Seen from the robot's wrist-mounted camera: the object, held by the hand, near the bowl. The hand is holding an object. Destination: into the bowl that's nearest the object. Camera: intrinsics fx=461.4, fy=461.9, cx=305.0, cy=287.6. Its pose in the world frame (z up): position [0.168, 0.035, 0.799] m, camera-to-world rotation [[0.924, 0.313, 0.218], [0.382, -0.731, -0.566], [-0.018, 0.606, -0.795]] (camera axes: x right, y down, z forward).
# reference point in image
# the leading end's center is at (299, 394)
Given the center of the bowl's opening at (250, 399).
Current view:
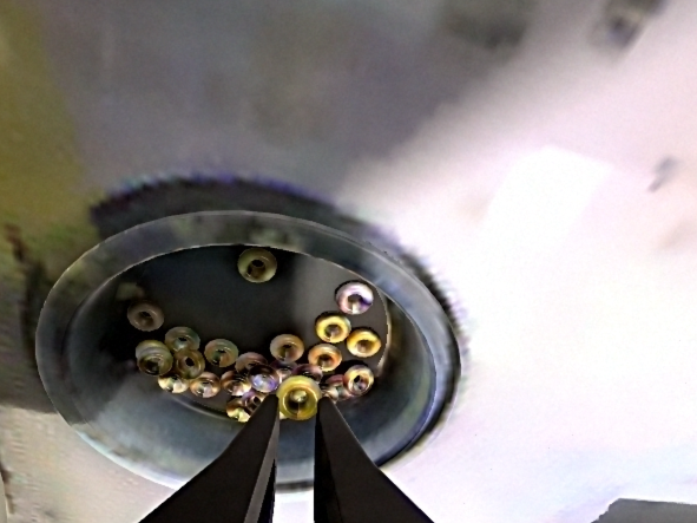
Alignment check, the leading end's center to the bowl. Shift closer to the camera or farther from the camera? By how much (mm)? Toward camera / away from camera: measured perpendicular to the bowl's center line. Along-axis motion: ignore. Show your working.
Leading end at (299, 394), bowl at (250, 399)
Gap along the axis ≈ 11.7 mm
Pushed straight in, it lands at (300, 359)
Its miss has a component of 43.6 px closer to the camera
Scale that way ≈ 2.45 px/mm
Offset = 43.6 / 2.45 = 17.8 mm
So: farther, 17.8 mm
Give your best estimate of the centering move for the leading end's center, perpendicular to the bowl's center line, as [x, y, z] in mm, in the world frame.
[-6.9, -20.6, 0.0]
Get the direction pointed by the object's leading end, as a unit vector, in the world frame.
[0.14, -0.37, -0.92]
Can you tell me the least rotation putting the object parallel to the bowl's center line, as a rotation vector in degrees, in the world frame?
[22, 8, 0]
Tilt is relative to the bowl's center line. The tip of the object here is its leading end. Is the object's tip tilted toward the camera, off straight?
No.
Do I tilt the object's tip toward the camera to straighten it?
Yes.
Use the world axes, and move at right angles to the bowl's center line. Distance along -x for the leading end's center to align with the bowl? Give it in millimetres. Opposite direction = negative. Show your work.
Move right ≈ -12.5 mm, along [0.96, 0.28, 0.00]
Move farther from the camera ≈ 17.8 mm, along [0.28, -0.96, 0.00]
x: -12.5 × 0.96 + 17.8 × 0.28 = -7.0 mm
So: 7.0
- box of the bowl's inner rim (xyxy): [61, 244, 434, 494]
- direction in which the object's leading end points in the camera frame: [0.01, -0.24, 0.97]
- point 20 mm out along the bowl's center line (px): (241, 462)
